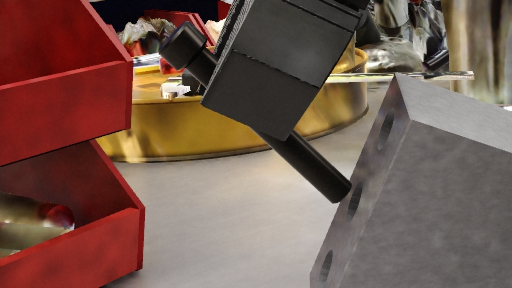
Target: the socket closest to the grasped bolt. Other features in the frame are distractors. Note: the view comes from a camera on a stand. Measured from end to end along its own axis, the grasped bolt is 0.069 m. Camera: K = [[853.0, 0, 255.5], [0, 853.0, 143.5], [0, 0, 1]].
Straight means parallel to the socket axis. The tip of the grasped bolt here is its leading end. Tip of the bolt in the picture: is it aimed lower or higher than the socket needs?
lower

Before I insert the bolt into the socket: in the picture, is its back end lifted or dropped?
Lifted

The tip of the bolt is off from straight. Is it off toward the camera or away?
away

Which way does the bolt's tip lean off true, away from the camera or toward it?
Away

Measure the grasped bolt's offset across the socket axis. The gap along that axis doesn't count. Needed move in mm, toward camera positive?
3.1 mm

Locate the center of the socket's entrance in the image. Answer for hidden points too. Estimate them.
(354, 202)

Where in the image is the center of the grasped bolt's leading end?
(342, 193)

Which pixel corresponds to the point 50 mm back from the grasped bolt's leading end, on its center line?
(221, 81)

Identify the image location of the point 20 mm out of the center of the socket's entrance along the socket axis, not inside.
(290, 181)

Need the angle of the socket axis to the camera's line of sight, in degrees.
77.7 deg

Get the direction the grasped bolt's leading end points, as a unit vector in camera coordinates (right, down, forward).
[0.72, 0.66, 0.23]

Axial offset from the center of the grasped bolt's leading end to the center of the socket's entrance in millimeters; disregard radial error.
3.5 mm

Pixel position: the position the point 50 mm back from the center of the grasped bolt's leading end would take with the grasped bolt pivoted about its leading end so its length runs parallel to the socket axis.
(183, 142)

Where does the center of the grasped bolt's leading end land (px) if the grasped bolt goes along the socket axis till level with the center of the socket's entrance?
(353, 197)
